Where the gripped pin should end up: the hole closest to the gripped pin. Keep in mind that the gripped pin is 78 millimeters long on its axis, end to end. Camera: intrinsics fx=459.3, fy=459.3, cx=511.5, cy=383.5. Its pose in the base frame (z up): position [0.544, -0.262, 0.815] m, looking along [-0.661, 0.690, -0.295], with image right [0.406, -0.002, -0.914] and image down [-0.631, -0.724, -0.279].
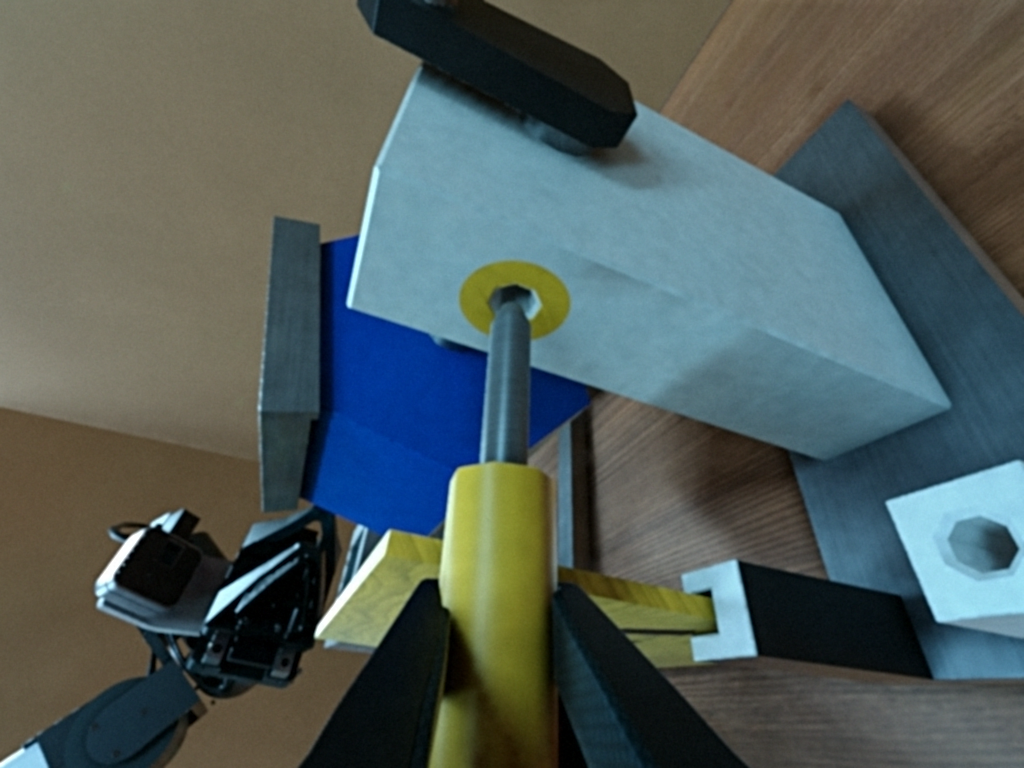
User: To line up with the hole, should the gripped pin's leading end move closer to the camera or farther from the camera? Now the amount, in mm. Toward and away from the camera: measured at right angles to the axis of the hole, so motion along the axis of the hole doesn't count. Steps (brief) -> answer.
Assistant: Leading end at [512, 307], hole at [514, 304]
Gap along the axis ≈ 10.3 mm
Pushed straight in, it lands at [515, 273]
Its miss has a component of 31.2 px closer to the camera
Scale that way ≈ 3.34 px/mm
Offset = 31.2 / 3.34 = 9.3 mm
So: farther, 9.3 mm

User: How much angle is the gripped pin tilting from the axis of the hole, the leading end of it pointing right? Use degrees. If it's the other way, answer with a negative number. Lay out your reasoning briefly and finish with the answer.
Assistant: Leading end at [512, 307]
50 mm back along its center line: [498, 570]
If it were straight, that would be at [491, 563]
The difference has a component of 7.3 px right
At about 6.96 px/mm, that's 7.3 / 6.96 = 1.0 mm
Its tail end leans asin(1.0 / 50) = 1° that way, so its leading end points left
So: -1

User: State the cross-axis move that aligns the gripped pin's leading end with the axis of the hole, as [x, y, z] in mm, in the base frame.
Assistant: [-8.5, 1.3, -3.7]

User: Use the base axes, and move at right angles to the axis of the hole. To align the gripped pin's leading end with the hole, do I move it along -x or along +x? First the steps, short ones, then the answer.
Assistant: Move right ≈ 0.4 mm, along [0.35, -0.05, -0.94]
Move farther from the camera ≈ 9.3 mm, along [-0.93, 0.14, -0.35]
x: 0.4 × 0.35 + 9.3 × -0.93 = -8.5 mm
So: -x

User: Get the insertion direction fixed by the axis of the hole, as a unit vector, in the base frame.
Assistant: [0.15, 0.99, 0.00]

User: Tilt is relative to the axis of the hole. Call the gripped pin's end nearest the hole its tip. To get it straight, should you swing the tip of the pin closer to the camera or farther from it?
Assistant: farther

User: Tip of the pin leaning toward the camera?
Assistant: Yes

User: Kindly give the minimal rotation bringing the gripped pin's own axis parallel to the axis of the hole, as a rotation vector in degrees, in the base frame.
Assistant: [-3, 0, 4]
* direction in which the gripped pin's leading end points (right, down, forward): [0.04, -0.86, 0.51]
